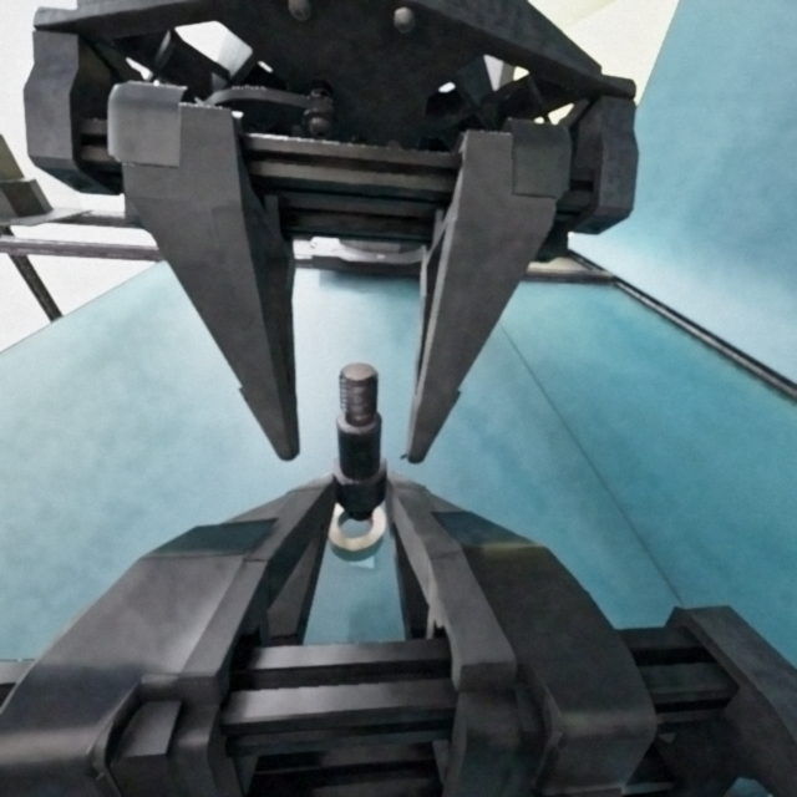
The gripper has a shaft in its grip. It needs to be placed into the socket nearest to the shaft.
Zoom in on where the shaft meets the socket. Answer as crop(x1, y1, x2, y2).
crop(280, 430, 420, 570)
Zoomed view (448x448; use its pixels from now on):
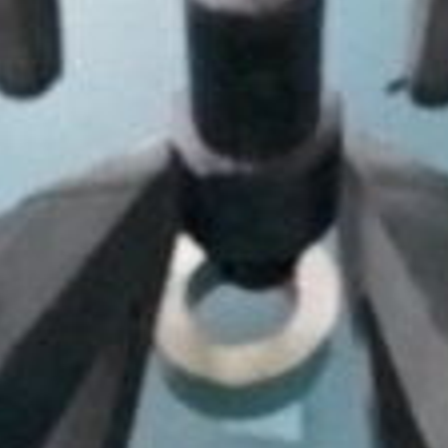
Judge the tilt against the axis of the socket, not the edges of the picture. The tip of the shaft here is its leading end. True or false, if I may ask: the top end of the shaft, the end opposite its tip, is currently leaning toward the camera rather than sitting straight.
False
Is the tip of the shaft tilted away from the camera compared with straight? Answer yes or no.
no
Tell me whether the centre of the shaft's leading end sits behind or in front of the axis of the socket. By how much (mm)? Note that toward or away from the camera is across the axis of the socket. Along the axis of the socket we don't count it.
0 mm
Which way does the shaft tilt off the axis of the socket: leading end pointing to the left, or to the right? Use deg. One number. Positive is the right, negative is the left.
0
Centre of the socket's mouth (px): (242,292)
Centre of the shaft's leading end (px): (256,258)
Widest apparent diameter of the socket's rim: 118 px
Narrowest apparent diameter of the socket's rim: 104 px
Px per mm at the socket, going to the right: 7.6
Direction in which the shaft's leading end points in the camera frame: [-0.06, 0.82, 0.57]
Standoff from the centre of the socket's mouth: 7 mm
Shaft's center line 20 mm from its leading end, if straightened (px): (256,161)
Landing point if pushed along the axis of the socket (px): (257,290)
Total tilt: 4°
